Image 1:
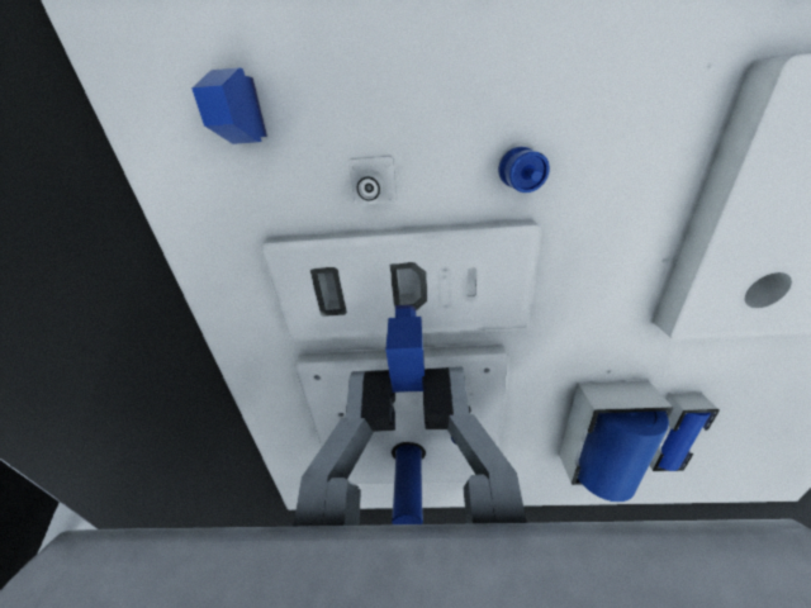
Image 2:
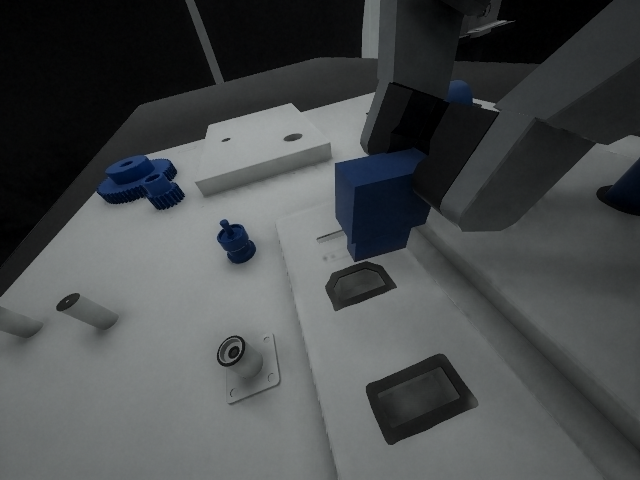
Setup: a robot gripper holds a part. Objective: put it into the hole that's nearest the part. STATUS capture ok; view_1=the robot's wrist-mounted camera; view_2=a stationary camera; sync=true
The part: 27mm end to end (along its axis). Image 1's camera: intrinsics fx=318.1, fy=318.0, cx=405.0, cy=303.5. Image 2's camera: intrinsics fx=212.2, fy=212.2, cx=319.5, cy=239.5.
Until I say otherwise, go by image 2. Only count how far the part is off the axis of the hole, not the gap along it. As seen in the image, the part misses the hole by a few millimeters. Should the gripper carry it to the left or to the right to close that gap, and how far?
To the left, 5.9 mm
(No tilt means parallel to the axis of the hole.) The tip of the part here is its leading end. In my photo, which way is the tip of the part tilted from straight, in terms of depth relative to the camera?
Toward the camera
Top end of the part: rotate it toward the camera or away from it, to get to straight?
Toward
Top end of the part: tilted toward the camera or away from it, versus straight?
Away
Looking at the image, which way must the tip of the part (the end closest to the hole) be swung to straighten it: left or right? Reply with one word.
right
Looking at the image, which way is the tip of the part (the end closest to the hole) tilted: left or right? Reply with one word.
left
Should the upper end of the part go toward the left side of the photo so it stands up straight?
Yes
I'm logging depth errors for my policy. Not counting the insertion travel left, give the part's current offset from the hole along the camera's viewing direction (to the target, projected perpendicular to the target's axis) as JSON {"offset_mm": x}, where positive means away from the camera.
{"offset_mm": 1.6}
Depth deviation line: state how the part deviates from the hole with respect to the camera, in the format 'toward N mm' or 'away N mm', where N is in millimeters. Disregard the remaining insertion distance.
away 1.6 mm
